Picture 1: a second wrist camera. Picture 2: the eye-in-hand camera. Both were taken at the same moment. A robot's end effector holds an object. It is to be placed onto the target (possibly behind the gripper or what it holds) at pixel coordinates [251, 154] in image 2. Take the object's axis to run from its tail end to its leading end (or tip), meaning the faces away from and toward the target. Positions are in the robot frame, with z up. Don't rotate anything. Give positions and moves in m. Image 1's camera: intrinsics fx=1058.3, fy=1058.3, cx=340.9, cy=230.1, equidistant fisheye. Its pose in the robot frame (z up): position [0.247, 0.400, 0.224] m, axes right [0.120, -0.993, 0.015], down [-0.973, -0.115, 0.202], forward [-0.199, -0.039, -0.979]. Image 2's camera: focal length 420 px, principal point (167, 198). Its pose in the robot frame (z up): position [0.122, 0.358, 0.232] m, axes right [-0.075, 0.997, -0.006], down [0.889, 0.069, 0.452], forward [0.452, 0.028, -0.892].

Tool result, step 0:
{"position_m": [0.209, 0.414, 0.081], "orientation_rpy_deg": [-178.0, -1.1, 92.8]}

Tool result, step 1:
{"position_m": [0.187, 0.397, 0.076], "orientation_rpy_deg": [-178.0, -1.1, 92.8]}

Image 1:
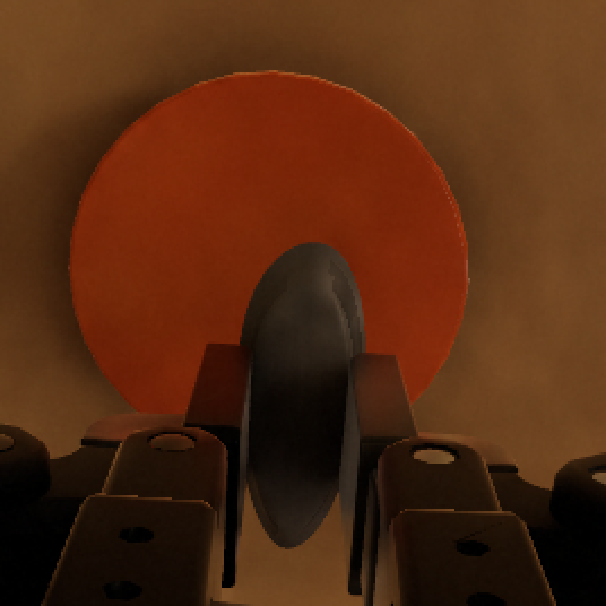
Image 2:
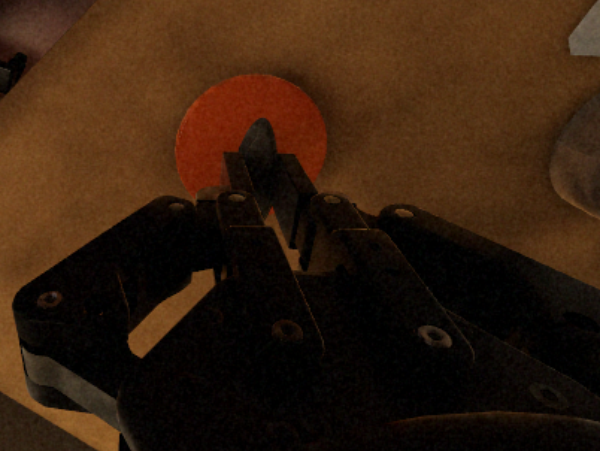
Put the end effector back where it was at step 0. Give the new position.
[0.209, 0.414, 0.081]
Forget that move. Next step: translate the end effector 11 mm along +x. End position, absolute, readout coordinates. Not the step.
[0.198, 0.397, 0.076]
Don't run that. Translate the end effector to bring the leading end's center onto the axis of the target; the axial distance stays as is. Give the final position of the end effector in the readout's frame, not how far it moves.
[0.194, 0.405, 0.076]
